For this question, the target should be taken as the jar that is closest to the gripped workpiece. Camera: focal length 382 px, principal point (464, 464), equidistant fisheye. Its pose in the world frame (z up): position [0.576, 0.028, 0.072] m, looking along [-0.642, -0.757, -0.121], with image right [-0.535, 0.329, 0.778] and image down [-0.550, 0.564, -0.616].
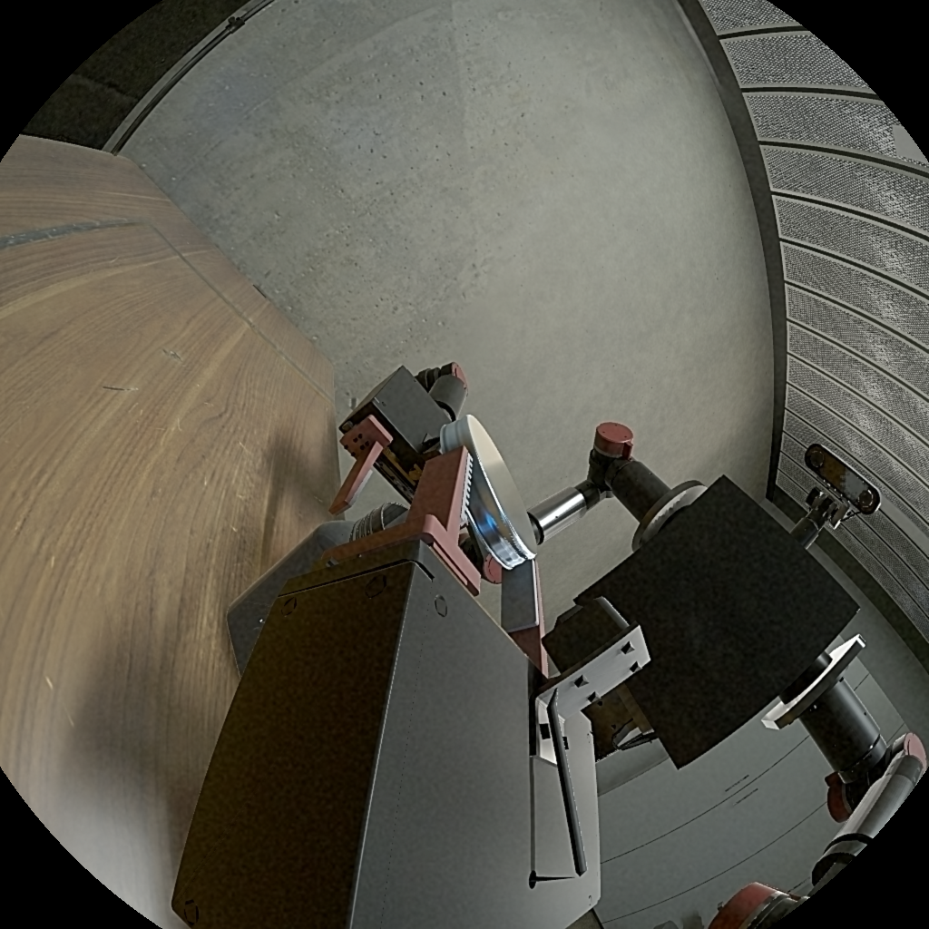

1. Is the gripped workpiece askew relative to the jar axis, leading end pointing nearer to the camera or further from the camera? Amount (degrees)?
further, 4 deg

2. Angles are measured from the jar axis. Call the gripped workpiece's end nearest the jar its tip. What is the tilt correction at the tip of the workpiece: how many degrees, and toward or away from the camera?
4° toward the camera

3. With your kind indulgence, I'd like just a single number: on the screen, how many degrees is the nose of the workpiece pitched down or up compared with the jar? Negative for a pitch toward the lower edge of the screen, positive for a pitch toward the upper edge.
+12°

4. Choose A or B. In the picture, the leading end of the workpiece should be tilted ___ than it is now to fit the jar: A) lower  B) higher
A

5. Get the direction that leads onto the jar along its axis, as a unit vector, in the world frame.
[0.00, 0.00, -1.00]
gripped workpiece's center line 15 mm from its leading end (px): (504, 485)
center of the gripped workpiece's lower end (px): (478, 497)
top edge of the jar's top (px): (388, 500)
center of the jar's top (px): (431, 559)

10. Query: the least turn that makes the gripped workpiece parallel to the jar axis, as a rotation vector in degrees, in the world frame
[12, 5, 0]
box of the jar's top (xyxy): [381, 501, 476, 621]

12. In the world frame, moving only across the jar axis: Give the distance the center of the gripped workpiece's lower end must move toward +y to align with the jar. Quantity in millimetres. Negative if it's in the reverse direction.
+15.1
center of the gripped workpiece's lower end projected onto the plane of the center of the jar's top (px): (424, 538)
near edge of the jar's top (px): (409, 578)

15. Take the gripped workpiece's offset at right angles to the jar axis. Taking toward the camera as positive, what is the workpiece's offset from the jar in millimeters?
-10.4 mm

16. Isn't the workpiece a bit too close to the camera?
No
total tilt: 13 deg
